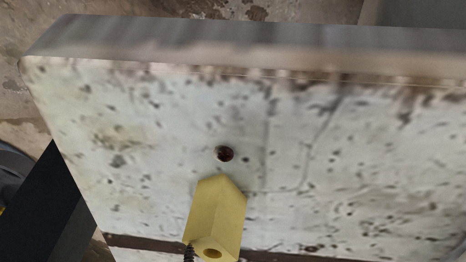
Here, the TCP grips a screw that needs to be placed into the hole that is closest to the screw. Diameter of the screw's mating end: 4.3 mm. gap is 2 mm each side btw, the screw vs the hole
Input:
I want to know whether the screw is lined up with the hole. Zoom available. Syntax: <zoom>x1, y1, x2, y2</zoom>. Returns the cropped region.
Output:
<zoom>150, 142, 270, 262</zoom>
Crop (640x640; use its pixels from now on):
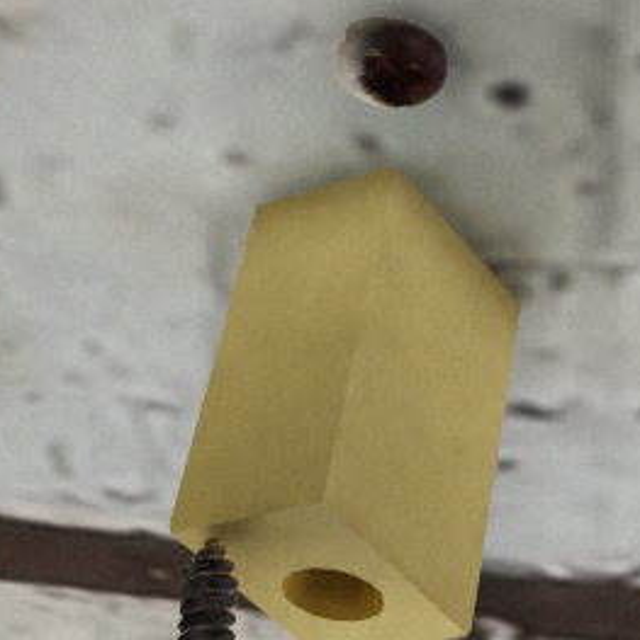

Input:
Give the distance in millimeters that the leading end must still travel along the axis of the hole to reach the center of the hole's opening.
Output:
0 mm

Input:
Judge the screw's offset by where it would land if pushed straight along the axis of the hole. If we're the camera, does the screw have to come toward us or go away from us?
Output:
away from us

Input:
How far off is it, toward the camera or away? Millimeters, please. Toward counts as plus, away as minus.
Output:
+5 mm

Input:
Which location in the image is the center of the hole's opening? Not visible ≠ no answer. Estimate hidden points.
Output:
[332, 595]

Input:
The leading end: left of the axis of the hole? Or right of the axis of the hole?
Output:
left

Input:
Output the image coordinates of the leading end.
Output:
[211, 542]

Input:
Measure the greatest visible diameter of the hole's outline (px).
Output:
104

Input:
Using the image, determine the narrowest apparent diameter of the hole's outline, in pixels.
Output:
49

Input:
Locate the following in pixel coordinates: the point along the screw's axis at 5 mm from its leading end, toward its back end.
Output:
[207, 602]

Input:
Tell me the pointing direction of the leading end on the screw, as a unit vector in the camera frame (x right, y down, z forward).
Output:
[-0.01, -0.71, 0.71]

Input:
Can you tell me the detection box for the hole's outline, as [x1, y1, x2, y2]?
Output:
[281, 568, 383, 621]

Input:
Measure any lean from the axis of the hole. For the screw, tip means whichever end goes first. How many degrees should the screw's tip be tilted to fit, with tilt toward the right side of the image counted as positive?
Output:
9°

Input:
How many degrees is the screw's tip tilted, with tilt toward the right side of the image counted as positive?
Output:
-9°

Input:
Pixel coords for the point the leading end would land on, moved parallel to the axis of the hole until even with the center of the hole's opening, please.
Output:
[212, 537]
